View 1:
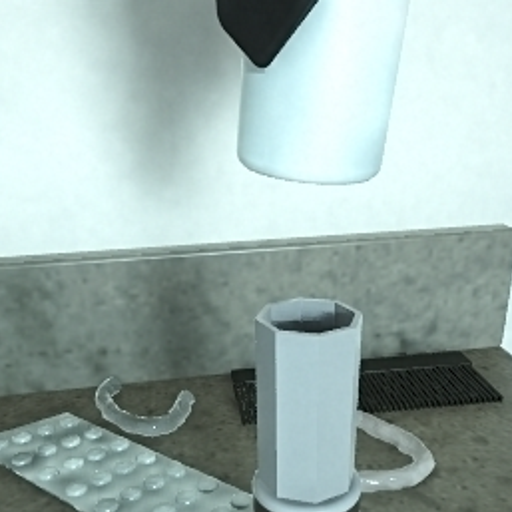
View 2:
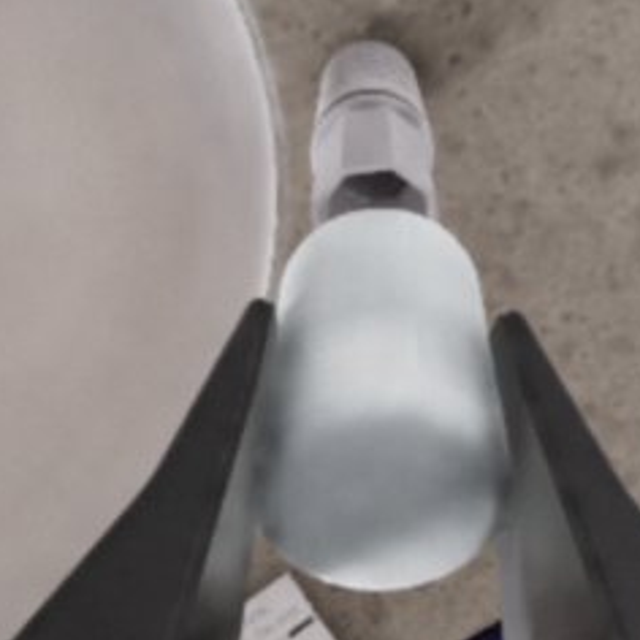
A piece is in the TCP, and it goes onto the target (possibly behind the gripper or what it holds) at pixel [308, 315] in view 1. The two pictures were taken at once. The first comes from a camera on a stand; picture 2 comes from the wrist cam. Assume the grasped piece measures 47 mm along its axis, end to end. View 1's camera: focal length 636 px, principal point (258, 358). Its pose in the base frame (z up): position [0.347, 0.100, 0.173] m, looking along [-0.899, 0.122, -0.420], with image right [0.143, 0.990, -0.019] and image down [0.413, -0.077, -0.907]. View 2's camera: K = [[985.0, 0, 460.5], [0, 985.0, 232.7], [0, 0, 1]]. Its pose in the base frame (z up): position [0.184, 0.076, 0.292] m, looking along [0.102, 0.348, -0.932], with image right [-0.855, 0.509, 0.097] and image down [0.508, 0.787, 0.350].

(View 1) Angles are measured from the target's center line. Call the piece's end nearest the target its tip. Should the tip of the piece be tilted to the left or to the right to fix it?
The tip should be tilted to the right.
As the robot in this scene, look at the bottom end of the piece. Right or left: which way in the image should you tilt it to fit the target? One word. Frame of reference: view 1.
right
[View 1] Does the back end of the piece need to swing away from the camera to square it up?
Yes
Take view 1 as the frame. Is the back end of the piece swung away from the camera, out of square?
No
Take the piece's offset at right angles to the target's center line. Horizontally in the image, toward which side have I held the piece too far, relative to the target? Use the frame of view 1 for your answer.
The left.
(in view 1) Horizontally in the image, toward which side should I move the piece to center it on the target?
The right.
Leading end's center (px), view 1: (307, 169)
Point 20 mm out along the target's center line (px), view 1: (310, 228)
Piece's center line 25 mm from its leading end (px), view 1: (323, 34)
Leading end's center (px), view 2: (380, 290)
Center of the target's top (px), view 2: (376, 224)
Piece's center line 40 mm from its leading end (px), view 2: (382, 464)
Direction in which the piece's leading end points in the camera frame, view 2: [-0.08, -0.46, 0.89]
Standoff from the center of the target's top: 32 mm
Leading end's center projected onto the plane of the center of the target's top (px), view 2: (376, 219)
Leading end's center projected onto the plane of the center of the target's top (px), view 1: (305, 314)
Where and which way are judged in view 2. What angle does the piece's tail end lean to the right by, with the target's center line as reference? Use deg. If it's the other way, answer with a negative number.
-1
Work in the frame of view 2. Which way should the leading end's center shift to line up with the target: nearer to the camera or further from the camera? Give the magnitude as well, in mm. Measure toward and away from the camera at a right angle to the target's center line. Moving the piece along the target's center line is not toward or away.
Further, 1 mm
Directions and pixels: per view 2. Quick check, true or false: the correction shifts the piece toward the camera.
False
